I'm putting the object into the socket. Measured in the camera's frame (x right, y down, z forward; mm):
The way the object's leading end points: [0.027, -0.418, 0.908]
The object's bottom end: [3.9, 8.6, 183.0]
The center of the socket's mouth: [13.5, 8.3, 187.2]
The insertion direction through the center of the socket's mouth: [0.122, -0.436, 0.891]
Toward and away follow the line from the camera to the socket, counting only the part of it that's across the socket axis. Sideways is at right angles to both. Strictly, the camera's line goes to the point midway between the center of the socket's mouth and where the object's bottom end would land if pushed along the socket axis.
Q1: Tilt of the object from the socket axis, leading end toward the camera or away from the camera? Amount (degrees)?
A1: 2 degrees away
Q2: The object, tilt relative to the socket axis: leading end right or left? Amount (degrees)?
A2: 5 degrees left
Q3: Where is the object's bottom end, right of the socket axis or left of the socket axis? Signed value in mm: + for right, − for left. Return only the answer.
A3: -9.2
